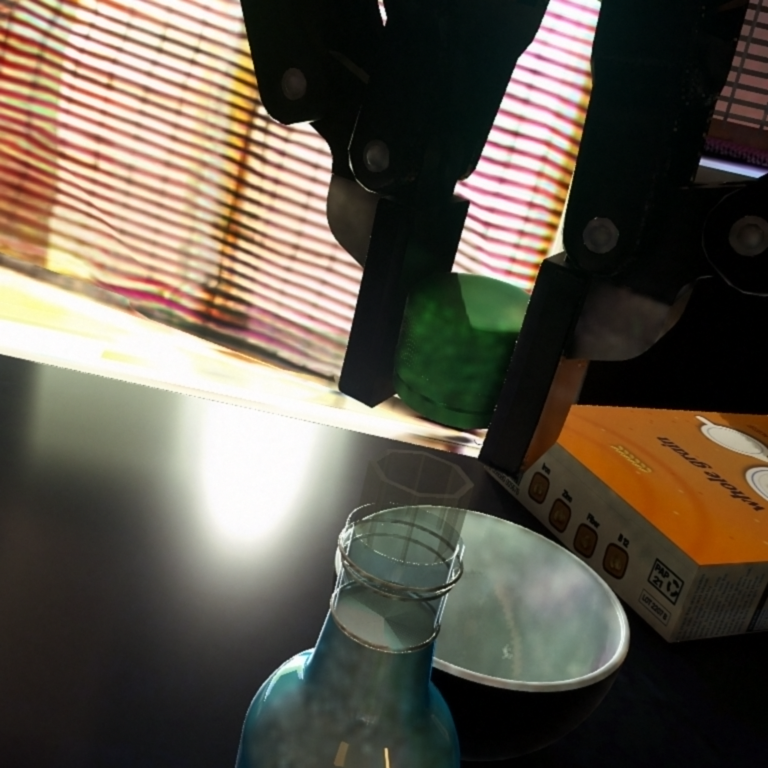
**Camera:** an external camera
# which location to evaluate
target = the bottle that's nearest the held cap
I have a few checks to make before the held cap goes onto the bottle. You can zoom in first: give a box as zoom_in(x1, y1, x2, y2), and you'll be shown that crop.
zoom_in(220, 200, 590, 570)
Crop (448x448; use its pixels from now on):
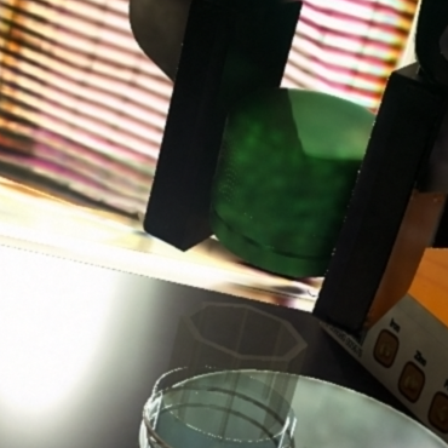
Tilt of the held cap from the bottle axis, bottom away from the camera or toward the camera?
away
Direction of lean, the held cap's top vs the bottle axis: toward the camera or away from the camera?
toward
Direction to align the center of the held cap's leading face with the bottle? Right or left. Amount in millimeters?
left, 2.8 mm
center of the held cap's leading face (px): [288, 230]
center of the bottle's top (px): [244, 329]
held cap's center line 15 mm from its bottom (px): [309, 144]
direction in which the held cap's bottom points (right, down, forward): [-0.16, 0.84, 0.53]
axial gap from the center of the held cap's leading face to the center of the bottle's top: 18.0 mm
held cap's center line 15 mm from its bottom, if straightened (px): [313, 137]
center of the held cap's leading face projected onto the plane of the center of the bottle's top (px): [261, 333]
